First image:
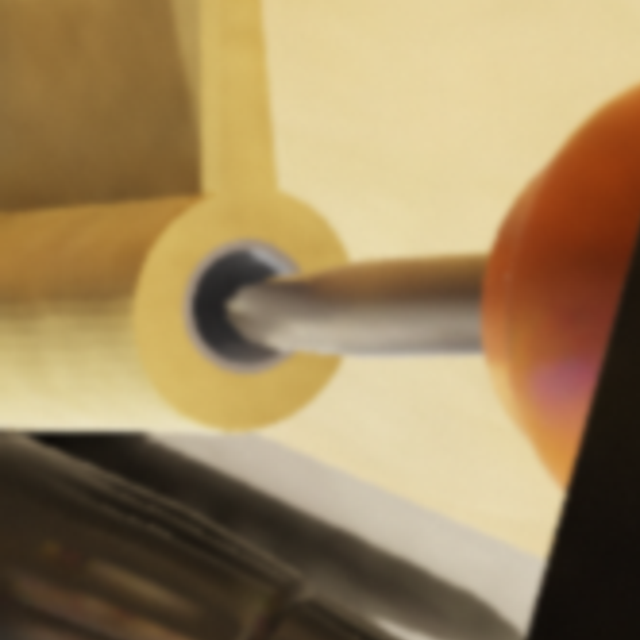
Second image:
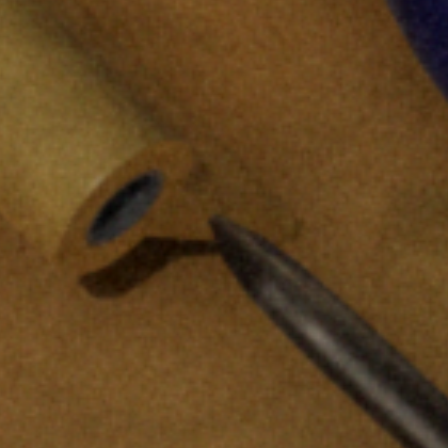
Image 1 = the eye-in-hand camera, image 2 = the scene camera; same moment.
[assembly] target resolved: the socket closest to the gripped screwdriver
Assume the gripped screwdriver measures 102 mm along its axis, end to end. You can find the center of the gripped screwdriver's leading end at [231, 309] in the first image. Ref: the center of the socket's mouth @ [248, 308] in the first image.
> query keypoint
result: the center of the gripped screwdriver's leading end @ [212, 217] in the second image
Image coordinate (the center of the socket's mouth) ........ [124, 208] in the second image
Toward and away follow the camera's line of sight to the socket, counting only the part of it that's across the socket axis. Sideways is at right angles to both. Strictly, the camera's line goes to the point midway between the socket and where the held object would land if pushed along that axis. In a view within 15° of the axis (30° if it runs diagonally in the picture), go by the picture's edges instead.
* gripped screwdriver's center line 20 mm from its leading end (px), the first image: [409, 308]
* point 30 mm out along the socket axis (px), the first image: [513, 298]
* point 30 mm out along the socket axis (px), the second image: [354, 436]
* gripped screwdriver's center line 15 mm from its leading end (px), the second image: [326, 331]
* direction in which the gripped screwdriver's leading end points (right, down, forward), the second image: [-0.65, -0.63, 0.42]
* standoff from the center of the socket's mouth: 6.9 mm
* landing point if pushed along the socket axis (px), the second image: [160, 166]
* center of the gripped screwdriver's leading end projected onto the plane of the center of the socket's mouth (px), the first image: [176, 311]
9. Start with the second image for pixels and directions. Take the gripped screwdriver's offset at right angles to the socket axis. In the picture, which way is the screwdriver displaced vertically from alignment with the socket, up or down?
Up
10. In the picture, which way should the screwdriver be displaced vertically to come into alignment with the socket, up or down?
Down
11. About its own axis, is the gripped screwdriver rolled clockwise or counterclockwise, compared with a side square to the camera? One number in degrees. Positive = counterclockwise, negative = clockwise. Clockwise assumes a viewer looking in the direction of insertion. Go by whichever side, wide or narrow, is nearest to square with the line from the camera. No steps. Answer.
+16.3
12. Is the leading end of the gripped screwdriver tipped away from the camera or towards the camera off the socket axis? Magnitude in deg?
0.8 deg away
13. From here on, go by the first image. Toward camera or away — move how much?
4.9 mm away from the camera.
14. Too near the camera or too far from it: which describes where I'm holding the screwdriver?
Too near the camera.
